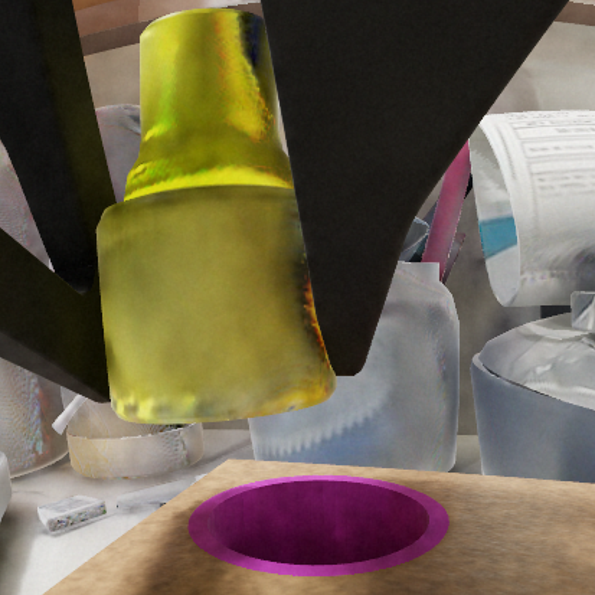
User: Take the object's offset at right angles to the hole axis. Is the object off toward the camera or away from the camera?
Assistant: away from the camera
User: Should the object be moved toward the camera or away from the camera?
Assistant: toward the camera
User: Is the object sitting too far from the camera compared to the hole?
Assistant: Yes
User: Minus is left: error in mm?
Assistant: -11.3 mm
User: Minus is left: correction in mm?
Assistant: 11.3 mm
